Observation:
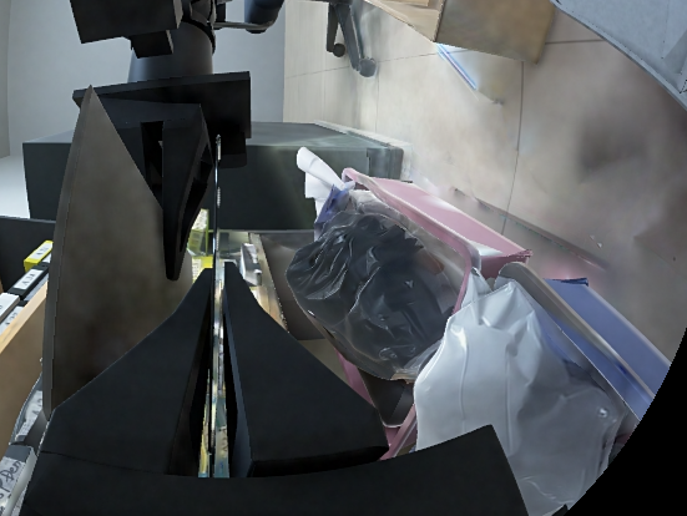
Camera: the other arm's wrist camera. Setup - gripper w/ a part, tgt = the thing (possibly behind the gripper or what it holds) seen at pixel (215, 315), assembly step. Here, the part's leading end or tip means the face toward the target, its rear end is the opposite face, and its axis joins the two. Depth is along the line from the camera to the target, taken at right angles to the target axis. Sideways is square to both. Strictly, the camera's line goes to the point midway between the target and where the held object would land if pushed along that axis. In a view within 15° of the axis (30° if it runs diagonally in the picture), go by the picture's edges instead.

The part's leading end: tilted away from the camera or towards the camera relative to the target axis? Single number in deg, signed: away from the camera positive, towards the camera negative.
-5
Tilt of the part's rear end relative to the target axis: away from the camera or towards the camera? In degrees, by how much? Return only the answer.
5 degrees away
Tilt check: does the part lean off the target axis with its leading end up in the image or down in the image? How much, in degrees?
4 degrees up
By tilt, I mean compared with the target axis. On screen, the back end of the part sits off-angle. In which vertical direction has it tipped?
Down
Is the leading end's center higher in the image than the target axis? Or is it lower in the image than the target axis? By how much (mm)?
10 mm higher
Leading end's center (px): (162, 293)
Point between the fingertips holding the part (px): (165, 278)
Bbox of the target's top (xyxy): [209, 120, 217, 467]
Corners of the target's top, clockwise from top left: (217, 120), (217, 271), (215, 383), (209, 467)
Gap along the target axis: 26 mm
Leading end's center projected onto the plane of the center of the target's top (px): (216, 296)
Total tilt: 6 degrees
